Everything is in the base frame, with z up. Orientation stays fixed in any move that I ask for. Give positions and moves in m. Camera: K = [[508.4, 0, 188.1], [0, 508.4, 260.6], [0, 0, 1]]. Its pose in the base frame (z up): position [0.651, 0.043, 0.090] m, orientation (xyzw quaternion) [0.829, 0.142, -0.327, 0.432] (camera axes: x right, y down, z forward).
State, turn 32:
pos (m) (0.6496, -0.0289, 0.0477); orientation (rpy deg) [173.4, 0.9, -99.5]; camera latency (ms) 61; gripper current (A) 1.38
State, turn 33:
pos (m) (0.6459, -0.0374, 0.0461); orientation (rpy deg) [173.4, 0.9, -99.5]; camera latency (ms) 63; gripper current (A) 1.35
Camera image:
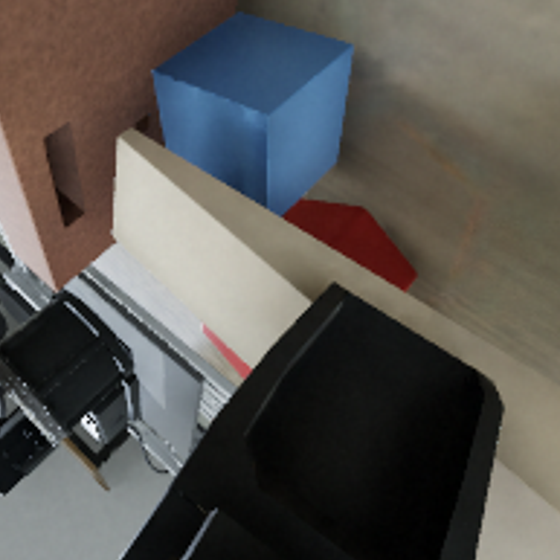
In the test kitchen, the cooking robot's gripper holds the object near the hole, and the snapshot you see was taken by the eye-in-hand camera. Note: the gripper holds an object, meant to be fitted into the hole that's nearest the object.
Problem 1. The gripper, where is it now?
(0.6459, -0.0374, 0.0461)
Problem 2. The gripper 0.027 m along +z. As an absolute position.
(0.6459, -0.0374, 0.0731)
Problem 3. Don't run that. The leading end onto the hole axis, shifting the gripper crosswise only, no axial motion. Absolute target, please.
(0.6452, -0.0416, 0.0505)
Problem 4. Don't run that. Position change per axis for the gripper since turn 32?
(-0.0037, -0.0085, -0.0016)
